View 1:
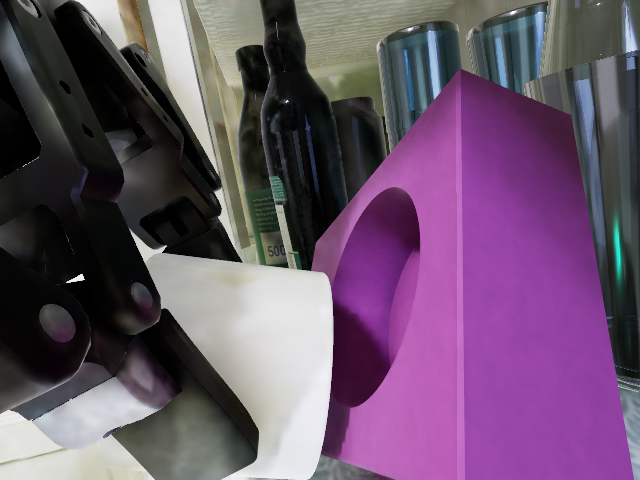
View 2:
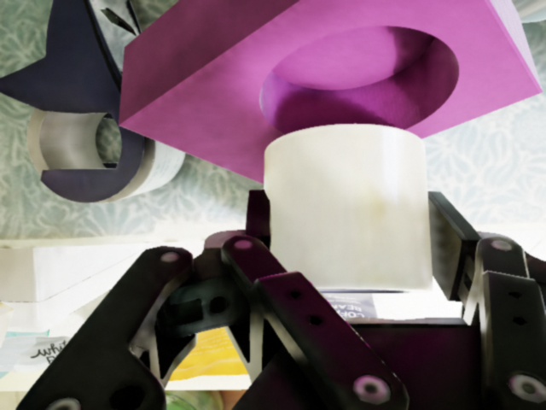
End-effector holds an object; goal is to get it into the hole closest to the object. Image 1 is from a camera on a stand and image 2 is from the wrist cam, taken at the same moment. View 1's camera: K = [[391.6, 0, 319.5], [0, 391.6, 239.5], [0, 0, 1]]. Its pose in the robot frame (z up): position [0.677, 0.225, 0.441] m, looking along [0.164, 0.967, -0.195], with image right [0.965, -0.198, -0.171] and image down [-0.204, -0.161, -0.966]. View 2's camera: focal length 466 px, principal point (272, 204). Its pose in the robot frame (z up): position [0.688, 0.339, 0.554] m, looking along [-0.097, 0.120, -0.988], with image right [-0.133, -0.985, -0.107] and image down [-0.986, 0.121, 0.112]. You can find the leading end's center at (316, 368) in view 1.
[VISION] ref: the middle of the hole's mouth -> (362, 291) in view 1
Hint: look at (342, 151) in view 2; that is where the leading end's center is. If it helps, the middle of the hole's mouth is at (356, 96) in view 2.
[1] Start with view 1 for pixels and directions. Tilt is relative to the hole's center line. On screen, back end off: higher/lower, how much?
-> Lower, 6.8°
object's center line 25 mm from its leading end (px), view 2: (344, 218)
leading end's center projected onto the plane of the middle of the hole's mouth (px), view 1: (330, 371)
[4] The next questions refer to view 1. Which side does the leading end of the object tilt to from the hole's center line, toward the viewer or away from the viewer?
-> toward
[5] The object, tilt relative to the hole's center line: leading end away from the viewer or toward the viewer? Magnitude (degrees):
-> 7.7° toward
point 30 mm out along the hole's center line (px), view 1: (258, 264)
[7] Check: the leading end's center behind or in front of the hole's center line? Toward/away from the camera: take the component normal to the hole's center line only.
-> behind
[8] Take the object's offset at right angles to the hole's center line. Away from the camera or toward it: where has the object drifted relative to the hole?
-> Away from it
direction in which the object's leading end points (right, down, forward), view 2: [0.01, -0.98, 0.21]
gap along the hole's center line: 4.5 mm
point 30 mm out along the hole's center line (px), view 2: (369, 184)
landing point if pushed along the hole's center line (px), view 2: (341, 140)
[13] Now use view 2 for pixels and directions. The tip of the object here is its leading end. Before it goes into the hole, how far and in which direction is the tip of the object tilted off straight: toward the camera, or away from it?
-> 8.5° toward the camera
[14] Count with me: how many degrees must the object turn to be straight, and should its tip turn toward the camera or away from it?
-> 8.5 degrees, away from the camera.
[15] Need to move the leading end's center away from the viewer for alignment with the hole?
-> no
